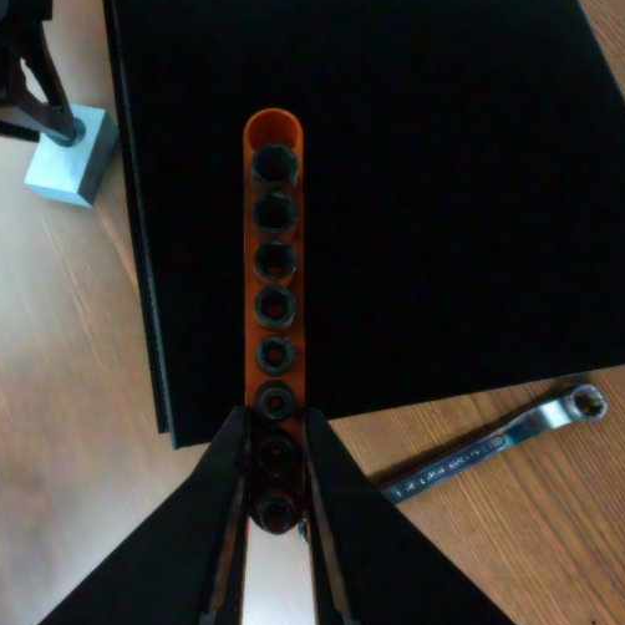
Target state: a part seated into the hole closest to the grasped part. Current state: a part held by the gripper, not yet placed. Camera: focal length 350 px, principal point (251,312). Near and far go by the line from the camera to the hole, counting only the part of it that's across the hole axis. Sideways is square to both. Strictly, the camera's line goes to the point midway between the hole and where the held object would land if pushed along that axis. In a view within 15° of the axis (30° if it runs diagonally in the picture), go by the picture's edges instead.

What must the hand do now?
Swing the part's rear end 4° right and 4° away from the camera, pivoting on its bottom. Move the part 3 mm right and 4 mm away from the camera. Then push it straight in.
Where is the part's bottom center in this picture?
(64,134)
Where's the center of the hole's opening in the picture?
(69,132)
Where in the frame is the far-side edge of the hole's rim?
(59,121)
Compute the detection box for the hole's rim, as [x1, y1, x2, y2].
[52, 116, 86, 147]
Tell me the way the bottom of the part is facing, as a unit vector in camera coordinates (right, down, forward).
[0.08, 0.09, 0.99]
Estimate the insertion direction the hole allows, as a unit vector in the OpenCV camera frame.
[0.07, 0.18, 0.98]
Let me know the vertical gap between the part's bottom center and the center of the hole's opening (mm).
4
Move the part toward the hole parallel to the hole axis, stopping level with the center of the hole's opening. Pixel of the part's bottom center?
(69,139)
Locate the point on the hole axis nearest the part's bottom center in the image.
(65,127)
